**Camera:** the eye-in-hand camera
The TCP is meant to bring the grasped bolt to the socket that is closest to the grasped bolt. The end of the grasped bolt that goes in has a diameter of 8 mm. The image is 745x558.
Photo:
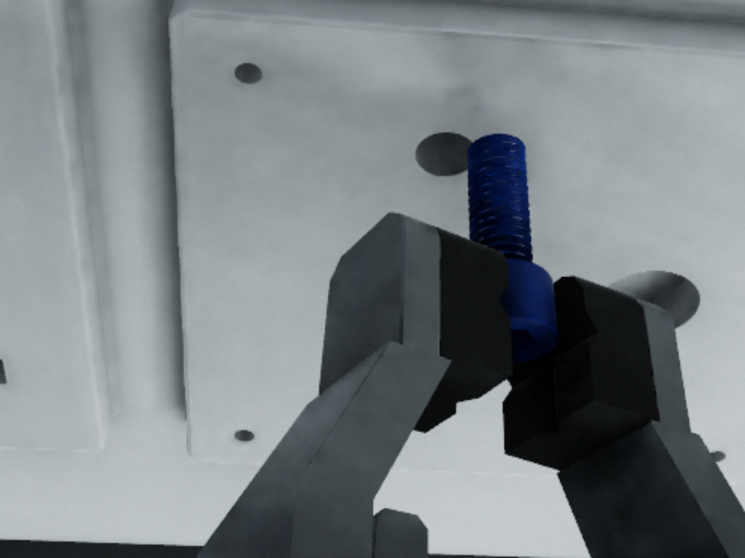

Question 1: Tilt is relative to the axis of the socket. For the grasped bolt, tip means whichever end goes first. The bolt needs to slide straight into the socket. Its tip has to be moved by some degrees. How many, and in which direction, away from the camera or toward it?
9.3 degrees, away from the camera.
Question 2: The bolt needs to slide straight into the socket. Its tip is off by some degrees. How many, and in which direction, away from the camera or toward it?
9.3 degrees, toward the camera.
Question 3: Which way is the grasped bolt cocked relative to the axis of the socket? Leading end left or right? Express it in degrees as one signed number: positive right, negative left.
0.6
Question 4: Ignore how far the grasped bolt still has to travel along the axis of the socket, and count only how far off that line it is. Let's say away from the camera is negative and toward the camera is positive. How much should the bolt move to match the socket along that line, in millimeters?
-8.2 mm
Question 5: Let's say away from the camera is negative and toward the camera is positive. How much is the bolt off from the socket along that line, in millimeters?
+8.2 mm
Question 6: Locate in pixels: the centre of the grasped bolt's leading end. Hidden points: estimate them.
(496, 149)
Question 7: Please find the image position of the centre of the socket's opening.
(445, 155)
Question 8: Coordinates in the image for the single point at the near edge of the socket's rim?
(444, 133)
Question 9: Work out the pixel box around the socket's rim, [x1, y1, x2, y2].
[415, 133, 475, 175]
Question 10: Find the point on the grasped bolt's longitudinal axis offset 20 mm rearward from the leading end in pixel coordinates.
(502, 280)
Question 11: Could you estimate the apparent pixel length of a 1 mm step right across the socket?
6.8
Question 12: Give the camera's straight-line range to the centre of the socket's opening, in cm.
16.8 cm
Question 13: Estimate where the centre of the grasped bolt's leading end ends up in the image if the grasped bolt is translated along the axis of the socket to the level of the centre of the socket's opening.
(493, 112)
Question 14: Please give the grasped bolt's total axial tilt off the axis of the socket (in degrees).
9.3 degrees
